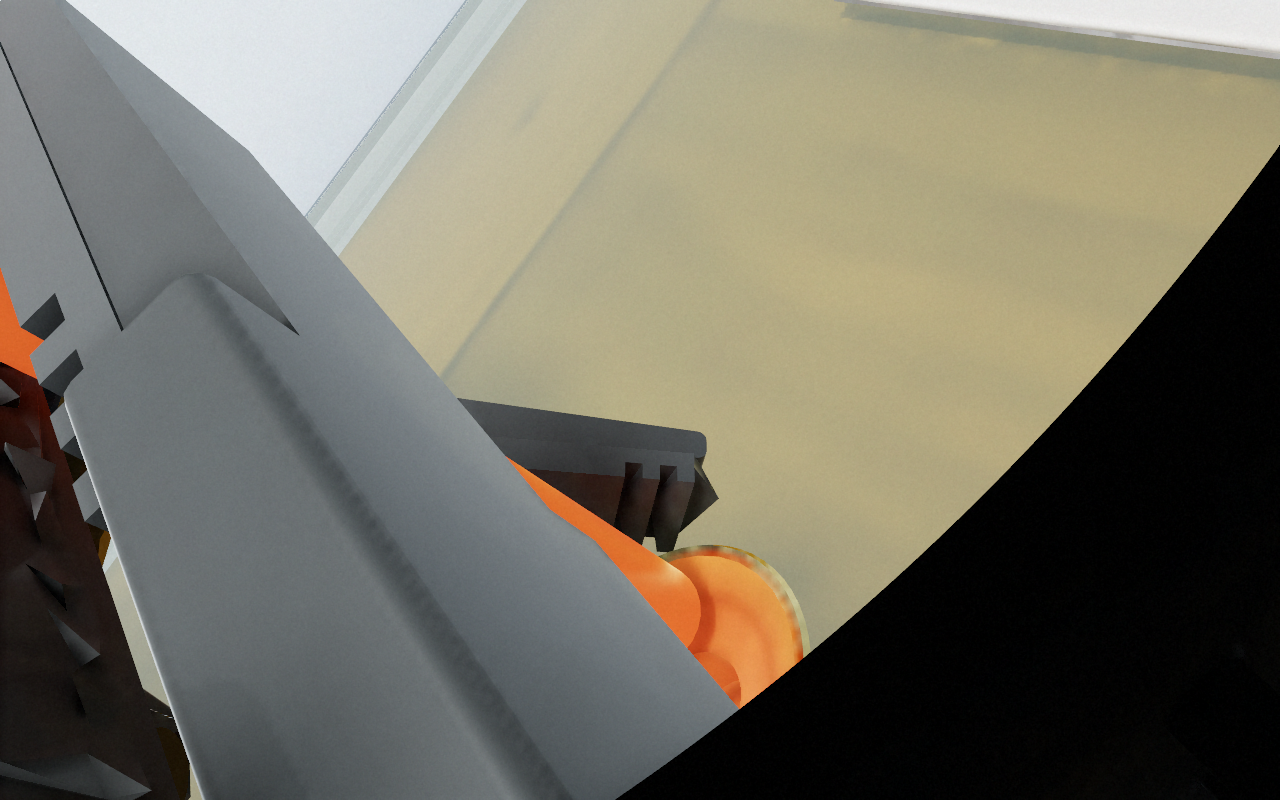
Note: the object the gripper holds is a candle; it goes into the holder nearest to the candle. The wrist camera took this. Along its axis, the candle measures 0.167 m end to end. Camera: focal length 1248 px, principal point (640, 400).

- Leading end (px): (656, 617)
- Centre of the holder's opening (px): (668, 690)
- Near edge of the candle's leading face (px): (697, 640)
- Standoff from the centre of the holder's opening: 2 mm
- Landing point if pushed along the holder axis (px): (666, 623)
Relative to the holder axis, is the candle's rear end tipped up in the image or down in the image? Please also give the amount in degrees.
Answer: 1 deg down
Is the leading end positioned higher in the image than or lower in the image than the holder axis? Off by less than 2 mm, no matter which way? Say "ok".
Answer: Higher
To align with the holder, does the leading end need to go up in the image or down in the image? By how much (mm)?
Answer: 6 mm down
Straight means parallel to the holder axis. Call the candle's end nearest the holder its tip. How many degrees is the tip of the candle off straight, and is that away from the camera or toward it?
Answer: 16°, away from the camera
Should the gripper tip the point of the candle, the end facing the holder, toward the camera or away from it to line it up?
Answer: Toward the camera
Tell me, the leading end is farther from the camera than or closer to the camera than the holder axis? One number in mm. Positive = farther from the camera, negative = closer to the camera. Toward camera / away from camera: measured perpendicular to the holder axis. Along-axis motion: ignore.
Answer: 5
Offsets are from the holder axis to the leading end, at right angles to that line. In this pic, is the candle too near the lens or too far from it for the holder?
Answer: Too far
